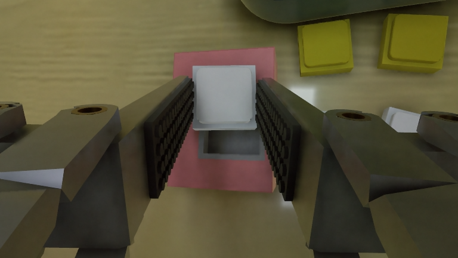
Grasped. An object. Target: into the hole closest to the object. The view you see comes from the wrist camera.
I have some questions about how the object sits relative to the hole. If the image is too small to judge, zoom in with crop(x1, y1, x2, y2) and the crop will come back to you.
crop(130, 0, 310, 180)
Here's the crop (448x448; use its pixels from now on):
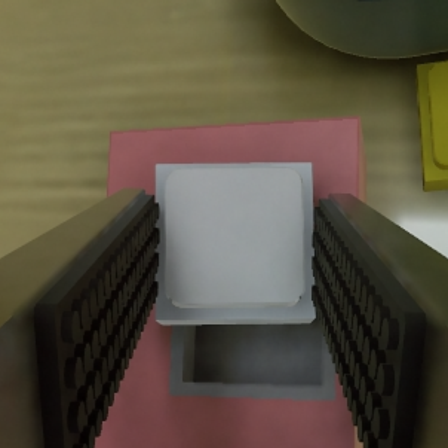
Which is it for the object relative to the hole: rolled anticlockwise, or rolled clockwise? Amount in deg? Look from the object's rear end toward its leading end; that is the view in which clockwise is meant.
3° anticlockwise
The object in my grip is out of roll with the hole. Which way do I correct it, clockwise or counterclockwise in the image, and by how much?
Clockwise, by 3°.
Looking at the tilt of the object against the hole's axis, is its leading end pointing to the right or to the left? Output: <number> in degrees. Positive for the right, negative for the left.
-13
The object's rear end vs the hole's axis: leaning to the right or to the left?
Right
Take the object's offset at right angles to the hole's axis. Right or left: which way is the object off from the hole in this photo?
It's off to the left.
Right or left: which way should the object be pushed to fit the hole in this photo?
It should be pushed to the right.
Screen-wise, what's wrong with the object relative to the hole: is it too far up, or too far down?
It's too far up on the screen.
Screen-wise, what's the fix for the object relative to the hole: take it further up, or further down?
Take it further down on the screen.
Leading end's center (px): (235, 250)
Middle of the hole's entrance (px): (252, 312)
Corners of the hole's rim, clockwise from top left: (187, 244), (324, 241), (321, 386), (182, 381)
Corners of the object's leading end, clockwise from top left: (160, 178), (307, 177), (310, 323), (160, 325)
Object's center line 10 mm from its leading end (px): (234, 239)
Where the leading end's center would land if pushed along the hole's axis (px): (249, 262)
